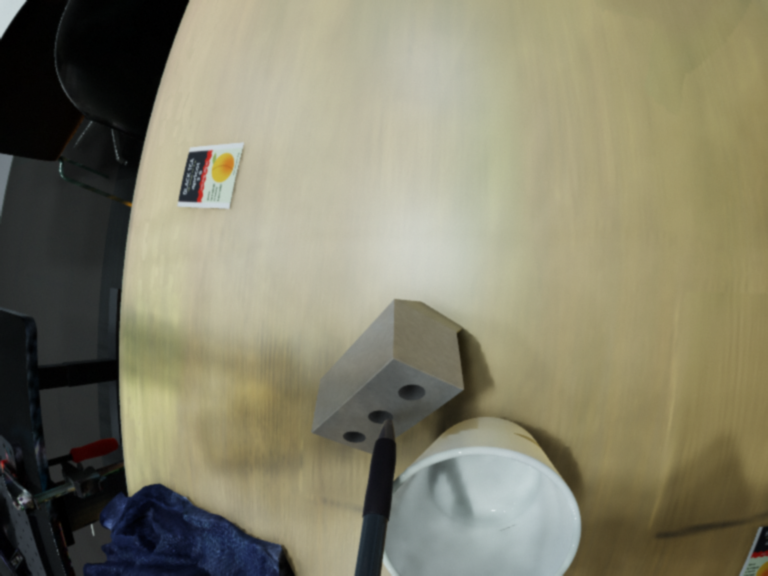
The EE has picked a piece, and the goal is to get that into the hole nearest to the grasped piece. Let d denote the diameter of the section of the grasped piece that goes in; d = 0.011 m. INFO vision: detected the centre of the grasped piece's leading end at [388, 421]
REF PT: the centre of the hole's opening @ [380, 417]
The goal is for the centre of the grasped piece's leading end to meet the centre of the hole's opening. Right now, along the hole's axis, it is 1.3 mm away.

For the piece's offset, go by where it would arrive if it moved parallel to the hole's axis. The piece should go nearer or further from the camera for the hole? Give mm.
Nearer, 2 mm.
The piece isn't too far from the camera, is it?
Yes, it is.
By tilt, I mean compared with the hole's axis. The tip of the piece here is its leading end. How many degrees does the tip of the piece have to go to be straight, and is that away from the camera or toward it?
8°, toward the camera
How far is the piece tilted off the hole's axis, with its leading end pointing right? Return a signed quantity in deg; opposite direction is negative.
5
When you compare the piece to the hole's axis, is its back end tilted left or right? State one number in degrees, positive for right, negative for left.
-5
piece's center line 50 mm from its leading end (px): [376, 512]
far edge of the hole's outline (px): [380, 423]
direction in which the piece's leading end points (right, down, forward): [0.11, -0.51, 0.86]
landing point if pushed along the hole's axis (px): [388, 419]
